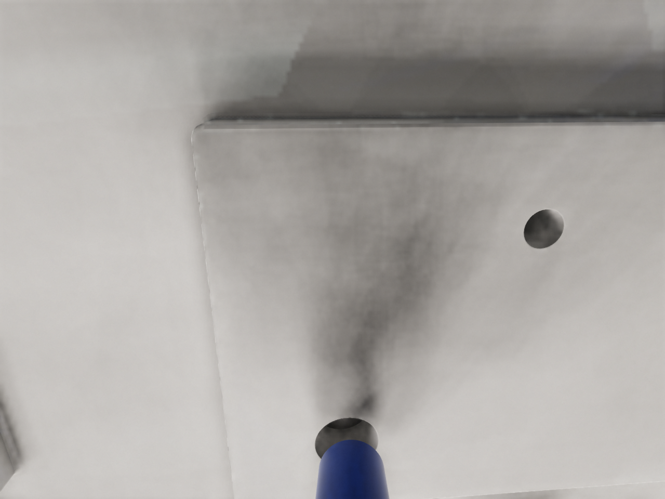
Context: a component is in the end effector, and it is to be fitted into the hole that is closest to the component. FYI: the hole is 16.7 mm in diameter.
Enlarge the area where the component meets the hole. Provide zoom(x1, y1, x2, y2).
zoom(280, 339, 440, 499)
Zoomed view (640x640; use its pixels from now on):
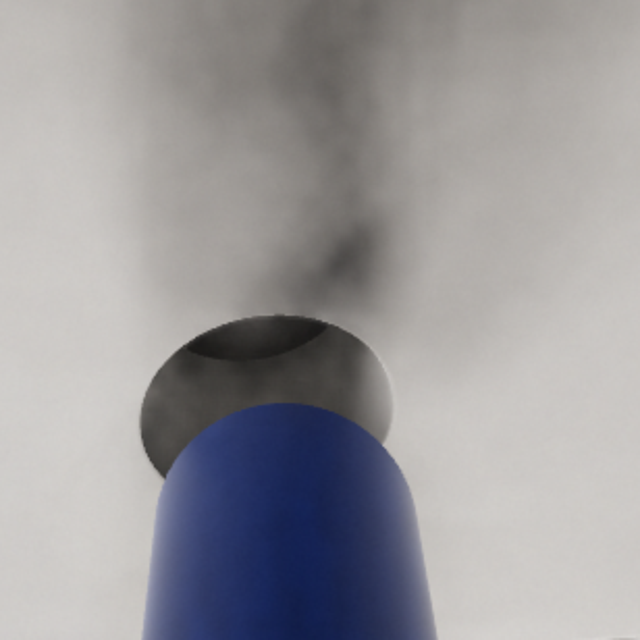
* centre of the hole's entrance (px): (267, 417)
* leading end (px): (285, 528)
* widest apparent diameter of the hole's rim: 253 px
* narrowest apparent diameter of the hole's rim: 193 px
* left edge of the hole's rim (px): (141, 437)
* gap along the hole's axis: 9 mm
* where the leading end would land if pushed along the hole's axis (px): (269, 412)
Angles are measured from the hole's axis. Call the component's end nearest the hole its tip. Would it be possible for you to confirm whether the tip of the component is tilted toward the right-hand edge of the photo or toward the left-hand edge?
It is tilted toward the right-hand edge.
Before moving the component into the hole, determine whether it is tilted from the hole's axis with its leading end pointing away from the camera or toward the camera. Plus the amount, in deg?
away, 20°
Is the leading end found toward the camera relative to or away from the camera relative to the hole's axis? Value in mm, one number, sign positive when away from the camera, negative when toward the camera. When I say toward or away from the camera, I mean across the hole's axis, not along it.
0
